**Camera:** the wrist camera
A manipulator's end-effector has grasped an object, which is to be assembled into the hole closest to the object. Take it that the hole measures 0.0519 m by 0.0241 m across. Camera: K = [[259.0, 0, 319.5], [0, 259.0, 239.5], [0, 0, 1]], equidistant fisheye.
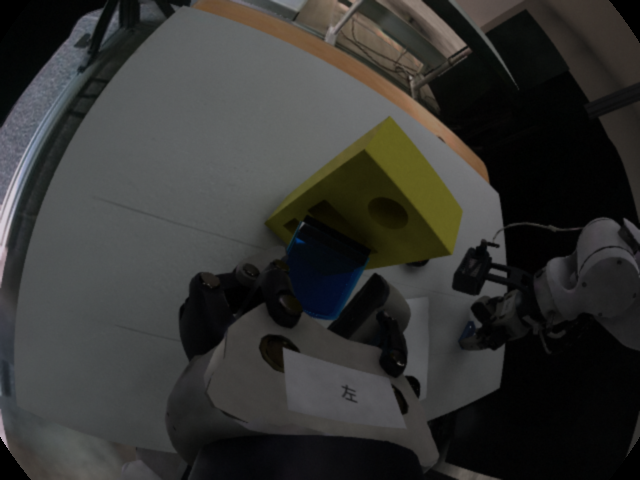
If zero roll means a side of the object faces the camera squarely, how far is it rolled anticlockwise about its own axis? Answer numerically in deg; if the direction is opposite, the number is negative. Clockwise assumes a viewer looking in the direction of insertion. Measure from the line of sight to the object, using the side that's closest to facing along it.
-6
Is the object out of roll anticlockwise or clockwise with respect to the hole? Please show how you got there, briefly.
Across its leading end, its midline runs from (305, 217) to (367, 251)
Matched to the hole, that would run from (308, 215) to (362, 252)
So it's rolled about 18° anticlockwise
Answer: anticlockwise
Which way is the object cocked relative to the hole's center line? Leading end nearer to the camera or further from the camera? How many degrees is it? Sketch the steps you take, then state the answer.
Leading end at (336, 234)
30 mm back along its center line: (316, 275)
If it were straight, that would be at (313, 270)
The difference has a component of 3.6 px further from the camera
At about 0.58 px/mm, that's 3.6 / 0.58 = 6.2 mm
Its tail end leans asin(6.2 / 30) = 12° that way, so its leading end points nearer to the camera
Answer: 12° nearer
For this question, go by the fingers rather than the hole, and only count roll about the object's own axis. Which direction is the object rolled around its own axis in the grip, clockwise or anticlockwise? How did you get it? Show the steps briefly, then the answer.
Across its leading end, its midline runs from (305, 217) to (367, 251)
Square in the fingers, that would run from (306, 216) to (365, 252)
So it's rolled about 8° anticlockwise
Answer: anticlockwise
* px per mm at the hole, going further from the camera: 0.8
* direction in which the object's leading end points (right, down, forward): [0.45, -0.85, 0.28]
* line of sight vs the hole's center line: 58°
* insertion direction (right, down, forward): [0.49, -0.74, 0.47]
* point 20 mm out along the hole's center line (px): (328, 253)
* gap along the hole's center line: 6.7 mm
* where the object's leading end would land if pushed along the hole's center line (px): (341, 227)
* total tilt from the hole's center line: 13°
